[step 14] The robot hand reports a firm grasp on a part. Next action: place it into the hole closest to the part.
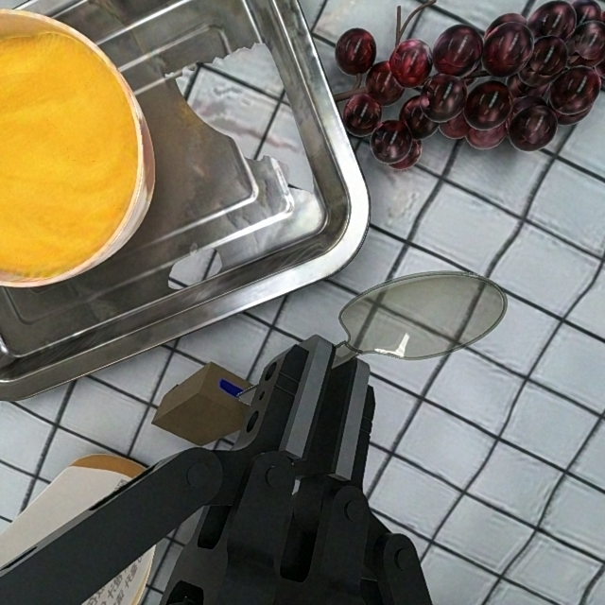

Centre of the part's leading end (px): (243, 402)
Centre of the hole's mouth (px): (232, 390)
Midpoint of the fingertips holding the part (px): (322, 376)
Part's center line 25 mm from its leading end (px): (266, 390)
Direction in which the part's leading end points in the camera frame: [-0.49, 0.38, 0.78]
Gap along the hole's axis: 0.1 cm
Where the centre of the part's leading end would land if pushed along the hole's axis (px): (243, 402)
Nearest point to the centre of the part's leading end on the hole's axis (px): (233, 389)

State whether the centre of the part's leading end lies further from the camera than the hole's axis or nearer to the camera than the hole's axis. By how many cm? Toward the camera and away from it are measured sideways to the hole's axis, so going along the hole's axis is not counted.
Further, 0.2 cm

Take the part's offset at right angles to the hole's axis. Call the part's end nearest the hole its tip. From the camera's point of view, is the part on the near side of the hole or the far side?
The far side.

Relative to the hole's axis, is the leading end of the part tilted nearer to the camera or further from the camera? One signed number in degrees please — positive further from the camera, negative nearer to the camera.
9

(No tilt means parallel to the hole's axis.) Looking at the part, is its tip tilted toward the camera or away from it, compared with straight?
away
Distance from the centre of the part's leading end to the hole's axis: 0.7 cm
